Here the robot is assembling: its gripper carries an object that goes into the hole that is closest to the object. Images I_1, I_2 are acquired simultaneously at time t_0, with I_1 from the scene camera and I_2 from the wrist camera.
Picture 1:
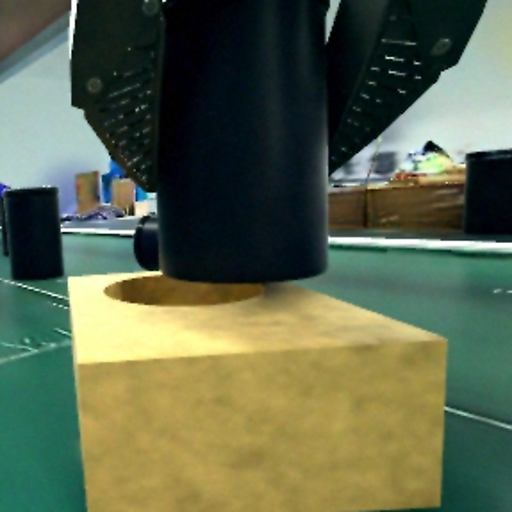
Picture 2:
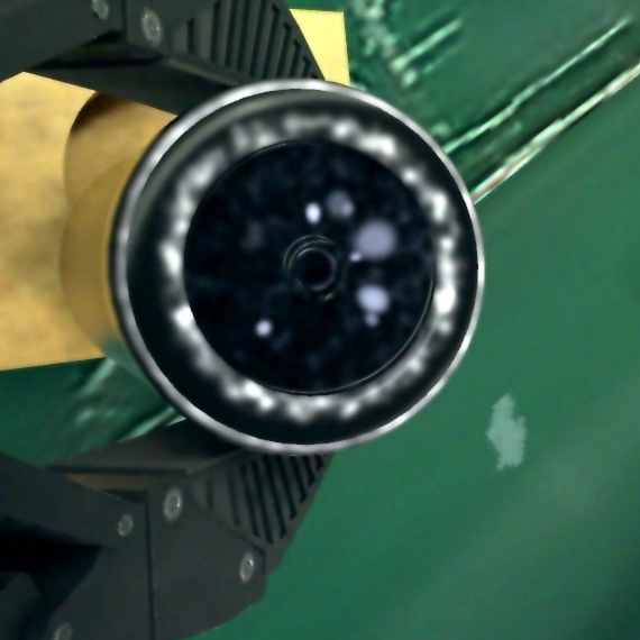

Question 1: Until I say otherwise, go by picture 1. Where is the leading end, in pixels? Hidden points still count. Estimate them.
(238, 269)
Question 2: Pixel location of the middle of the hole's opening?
(180, 287)
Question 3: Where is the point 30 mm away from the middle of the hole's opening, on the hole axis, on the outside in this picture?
(177, 214)
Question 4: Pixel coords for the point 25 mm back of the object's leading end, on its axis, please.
(236, 206)
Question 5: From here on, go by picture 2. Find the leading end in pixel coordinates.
(194, 266)
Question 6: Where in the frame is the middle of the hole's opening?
(200, 180)
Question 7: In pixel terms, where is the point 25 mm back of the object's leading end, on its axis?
(217, 266)
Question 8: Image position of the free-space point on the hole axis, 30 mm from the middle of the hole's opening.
(226, 172)
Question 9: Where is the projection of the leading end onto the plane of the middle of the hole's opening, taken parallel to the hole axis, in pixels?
(189, 265)
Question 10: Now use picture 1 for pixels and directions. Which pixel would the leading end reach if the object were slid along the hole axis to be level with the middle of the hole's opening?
(239, 286)
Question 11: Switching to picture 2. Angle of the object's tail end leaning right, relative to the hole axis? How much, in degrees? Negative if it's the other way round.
0.7
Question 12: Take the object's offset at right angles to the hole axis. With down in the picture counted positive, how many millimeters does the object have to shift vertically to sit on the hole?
-22.5 mm
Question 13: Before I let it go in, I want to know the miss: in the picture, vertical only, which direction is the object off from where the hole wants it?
Down
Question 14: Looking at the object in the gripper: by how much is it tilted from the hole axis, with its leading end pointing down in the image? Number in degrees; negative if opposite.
0.7
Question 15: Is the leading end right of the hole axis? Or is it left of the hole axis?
left
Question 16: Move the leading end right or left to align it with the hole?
right
